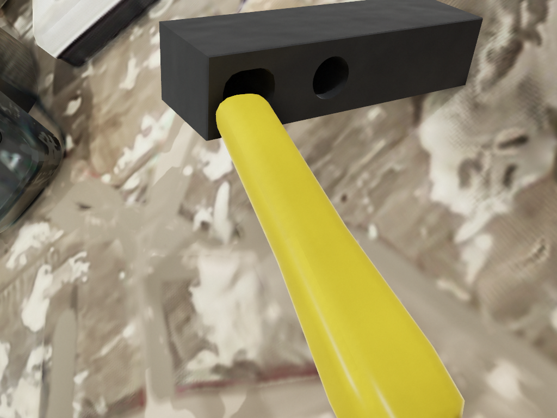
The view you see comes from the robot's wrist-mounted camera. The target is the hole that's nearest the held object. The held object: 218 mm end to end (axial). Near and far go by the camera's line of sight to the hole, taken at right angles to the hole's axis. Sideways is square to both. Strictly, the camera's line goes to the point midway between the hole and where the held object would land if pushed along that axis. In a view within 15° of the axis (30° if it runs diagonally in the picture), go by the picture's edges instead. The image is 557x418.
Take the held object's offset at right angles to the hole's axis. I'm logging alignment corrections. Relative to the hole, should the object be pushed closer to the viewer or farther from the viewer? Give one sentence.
It should be pushed farther from the viewer.
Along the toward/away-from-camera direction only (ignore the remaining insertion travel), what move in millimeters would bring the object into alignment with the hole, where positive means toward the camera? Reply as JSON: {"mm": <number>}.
{"mm": -1.7}
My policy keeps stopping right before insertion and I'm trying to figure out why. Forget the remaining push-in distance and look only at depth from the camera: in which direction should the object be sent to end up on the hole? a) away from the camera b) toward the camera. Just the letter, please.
a
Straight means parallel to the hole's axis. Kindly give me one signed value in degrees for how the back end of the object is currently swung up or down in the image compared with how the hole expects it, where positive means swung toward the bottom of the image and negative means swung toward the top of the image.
+17°
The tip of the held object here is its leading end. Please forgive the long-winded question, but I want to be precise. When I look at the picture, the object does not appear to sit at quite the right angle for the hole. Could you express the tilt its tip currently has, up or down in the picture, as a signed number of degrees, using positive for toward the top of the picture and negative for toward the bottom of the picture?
+17°
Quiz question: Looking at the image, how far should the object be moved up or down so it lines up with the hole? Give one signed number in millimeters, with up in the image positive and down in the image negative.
+5.2 mm
